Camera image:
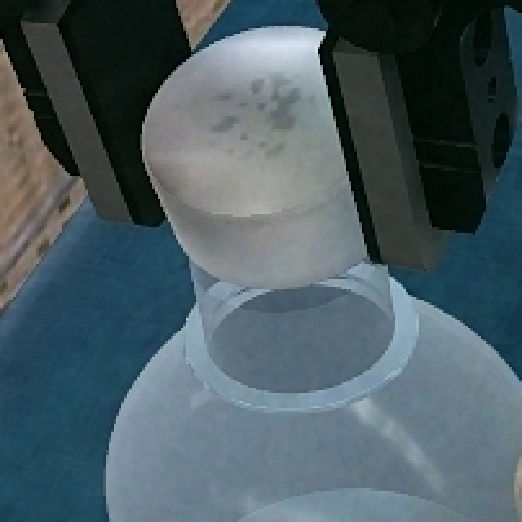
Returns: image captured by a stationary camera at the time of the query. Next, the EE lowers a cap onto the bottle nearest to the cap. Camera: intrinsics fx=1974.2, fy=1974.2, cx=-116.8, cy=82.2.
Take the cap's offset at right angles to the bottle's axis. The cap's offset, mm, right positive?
1.5 mm
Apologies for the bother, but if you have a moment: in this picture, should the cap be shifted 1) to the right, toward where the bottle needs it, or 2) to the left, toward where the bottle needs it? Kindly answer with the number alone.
2
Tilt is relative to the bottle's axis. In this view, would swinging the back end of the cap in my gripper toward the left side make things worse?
Yes
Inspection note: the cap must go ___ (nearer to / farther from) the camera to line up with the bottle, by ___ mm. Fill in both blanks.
Farther from, 4.7 mm
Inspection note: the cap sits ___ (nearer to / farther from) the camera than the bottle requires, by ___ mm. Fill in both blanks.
Nearer to, 4.7 mm
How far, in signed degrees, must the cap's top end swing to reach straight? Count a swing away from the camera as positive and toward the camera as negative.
+13°
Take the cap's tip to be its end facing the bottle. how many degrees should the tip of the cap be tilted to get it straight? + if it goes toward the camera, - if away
+13°
